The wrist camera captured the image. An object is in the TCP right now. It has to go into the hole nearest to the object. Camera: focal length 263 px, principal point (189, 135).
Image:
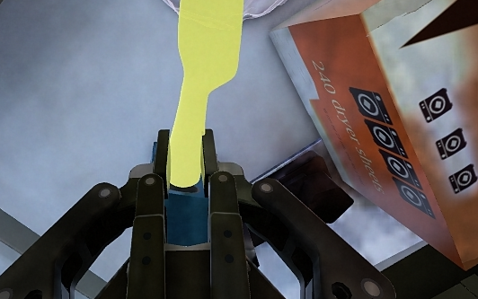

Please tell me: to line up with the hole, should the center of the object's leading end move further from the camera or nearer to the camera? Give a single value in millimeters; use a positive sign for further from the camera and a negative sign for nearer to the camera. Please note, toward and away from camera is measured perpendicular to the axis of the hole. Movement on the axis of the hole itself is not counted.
+1.5
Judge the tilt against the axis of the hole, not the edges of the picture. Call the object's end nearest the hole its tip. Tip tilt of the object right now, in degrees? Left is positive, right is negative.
-2°
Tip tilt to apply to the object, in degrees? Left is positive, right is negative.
+2°
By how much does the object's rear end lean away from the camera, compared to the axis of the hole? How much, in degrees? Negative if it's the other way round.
-28
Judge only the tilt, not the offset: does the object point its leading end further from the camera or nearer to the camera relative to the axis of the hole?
further
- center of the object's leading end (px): (182, 185)
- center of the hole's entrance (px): (179, 186)
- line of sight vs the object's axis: 31 deg
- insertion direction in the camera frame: [-0.22, 0.92, 0.34]
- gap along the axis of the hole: 2.3 mm
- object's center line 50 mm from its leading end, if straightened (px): (197, 122)
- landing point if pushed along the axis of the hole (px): (181, 188)
